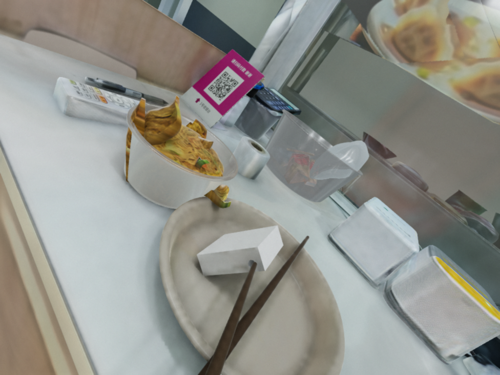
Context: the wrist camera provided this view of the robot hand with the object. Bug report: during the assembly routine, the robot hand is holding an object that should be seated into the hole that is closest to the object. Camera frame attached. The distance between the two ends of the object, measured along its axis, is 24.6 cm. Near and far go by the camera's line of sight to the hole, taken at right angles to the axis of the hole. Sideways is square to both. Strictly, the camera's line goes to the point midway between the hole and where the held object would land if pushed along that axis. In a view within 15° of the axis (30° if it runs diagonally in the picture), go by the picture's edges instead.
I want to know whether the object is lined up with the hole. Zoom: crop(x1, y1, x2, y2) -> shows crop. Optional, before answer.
crop(200, 200, 300, 300)
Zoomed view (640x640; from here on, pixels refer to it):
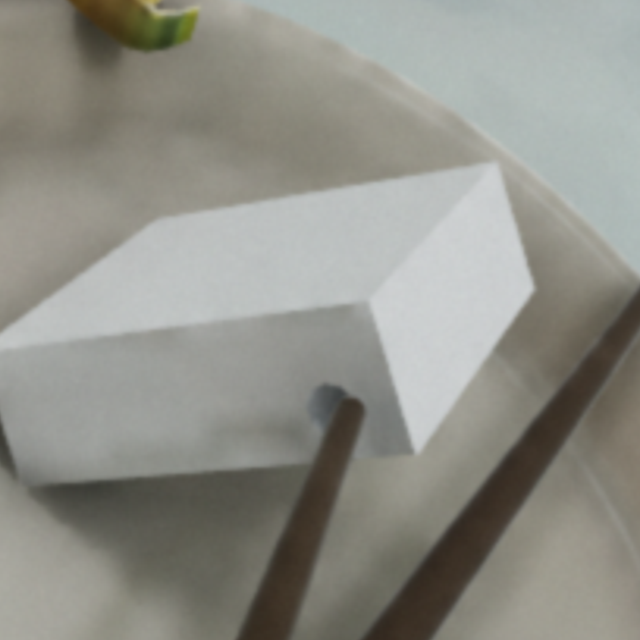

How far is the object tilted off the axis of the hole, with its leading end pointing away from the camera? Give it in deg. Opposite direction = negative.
7.1

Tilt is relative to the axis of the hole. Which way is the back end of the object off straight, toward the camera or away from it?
Toward the camera, by 7.1°.

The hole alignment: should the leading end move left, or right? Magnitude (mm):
1.5 mm left

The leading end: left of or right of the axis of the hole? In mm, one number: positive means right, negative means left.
1.5

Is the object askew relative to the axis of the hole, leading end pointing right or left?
left

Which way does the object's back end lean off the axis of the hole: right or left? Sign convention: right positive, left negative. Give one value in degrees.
9.6

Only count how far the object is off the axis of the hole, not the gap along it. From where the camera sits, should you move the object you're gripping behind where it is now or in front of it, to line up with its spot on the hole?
Behind
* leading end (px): (353, 405)
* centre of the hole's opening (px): (332, 410)
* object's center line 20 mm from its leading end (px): (318, 496)
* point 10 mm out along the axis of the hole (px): (298, 450)
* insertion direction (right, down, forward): [0.41, -0.19, 0.89]
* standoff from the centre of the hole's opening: 1.6 mm
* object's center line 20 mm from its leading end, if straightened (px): (282, 491)
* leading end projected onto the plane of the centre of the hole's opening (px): (358, 399)
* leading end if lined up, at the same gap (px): (327, 416)
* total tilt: 12.0 degrees
